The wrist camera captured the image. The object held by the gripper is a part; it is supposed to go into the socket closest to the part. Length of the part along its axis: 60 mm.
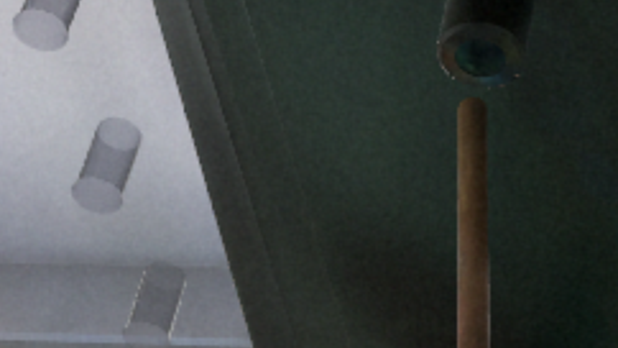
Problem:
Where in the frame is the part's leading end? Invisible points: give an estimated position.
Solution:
[472, 105]
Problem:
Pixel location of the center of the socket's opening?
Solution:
[480, 58]
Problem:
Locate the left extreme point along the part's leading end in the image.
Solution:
[458, 104]
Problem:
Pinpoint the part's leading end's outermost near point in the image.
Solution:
[474, 95]
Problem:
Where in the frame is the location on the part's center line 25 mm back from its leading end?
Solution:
[473, 342]
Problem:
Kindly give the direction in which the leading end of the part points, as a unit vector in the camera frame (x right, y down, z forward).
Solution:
[0.00, -0.73, 0.69]
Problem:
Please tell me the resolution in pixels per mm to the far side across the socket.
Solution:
8.2
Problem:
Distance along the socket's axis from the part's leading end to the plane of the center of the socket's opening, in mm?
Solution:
6.1 mm
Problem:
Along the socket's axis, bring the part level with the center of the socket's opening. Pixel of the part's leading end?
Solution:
[481, 57]
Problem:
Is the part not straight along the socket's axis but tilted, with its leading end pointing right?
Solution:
No
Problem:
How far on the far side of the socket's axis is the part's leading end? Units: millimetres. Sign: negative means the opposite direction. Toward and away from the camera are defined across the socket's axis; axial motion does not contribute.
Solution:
-0.1
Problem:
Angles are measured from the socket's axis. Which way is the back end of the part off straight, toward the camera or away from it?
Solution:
Away from the camera, by 2°.
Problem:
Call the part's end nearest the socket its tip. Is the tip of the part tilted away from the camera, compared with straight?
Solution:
No
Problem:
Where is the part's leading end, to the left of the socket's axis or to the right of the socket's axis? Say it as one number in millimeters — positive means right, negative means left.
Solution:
0.1
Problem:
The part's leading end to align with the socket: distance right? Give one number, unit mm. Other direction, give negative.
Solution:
-0.1
